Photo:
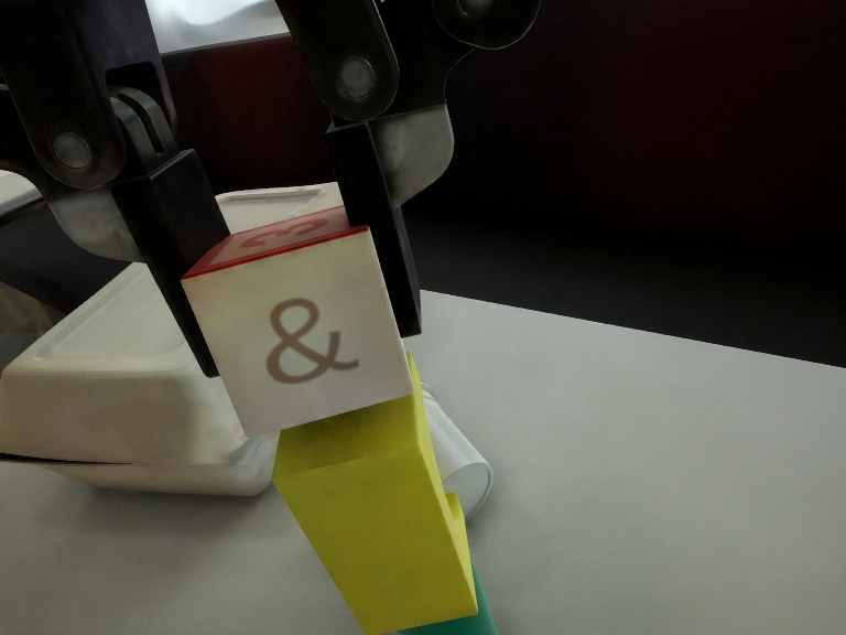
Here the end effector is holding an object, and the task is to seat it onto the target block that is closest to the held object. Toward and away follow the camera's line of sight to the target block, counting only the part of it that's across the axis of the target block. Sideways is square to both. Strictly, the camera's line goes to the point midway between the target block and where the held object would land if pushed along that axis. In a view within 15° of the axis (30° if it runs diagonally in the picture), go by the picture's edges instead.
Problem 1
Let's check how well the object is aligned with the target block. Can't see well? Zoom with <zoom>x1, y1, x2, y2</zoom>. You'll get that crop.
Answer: <zoom>90, 70, 540, 520</zoom>
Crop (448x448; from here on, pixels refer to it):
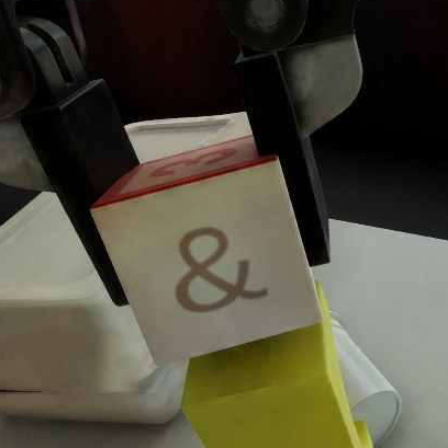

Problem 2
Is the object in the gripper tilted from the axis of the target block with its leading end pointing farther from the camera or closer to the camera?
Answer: closer

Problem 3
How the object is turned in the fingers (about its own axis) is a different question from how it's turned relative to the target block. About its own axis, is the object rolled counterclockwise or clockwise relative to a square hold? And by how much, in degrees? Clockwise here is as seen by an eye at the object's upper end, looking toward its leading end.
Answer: counterclockwise, 8°

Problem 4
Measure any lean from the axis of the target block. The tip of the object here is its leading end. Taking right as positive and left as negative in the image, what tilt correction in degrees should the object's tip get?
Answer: 4°

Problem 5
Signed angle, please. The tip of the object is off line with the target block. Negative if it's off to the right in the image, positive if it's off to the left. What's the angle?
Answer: 4°

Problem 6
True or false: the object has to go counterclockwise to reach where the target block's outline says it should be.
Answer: False.

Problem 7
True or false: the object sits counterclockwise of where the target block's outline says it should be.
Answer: True.
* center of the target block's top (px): [255, 336]
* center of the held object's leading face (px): [242, 307]
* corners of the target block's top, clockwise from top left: [197, 307], [320, 278], [328, 374], [177, 407]
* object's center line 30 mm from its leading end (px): [193, 162]
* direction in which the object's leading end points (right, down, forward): [0.23, 0.90, 0.37]

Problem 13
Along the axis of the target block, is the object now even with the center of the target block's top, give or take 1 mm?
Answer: no
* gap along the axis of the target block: 8 mm
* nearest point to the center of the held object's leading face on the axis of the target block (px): [243, 308]
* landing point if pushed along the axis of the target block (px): [255, 335]
